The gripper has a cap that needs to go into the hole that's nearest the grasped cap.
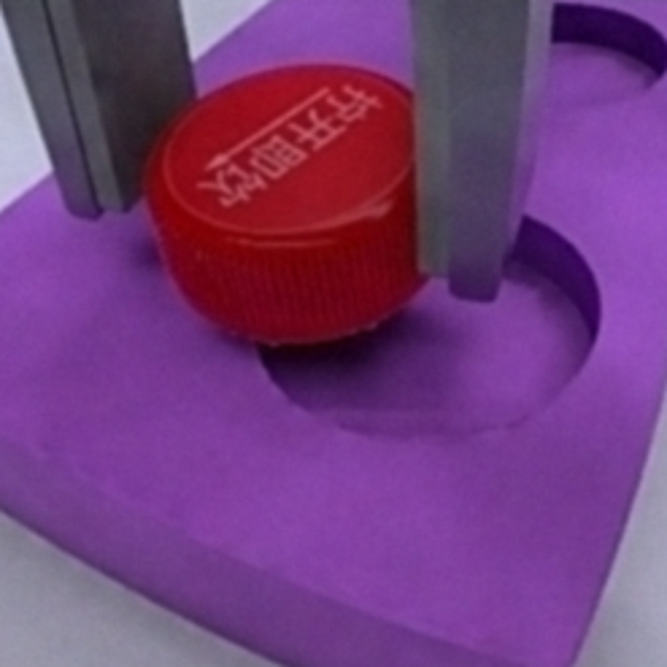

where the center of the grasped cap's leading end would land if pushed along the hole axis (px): [312, 270]
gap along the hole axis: 0.51 cm
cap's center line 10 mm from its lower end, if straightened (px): [296, 154]

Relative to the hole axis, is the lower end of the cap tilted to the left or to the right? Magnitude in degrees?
right, 1°
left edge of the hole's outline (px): [252, 318]
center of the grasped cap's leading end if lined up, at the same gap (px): [426, 264]
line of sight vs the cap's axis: 46°
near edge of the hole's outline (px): [446, 439]

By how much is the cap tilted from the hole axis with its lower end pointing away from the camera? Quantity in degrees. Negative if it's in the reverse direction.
+6
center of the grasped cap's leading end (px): [307, 233]

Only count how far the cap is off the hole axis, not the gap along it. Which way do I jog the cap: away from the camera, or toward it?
toward
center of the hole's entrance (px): [426, 302]
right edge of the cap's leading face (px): [449, 215]
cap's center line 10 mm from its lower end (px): [294, 161]
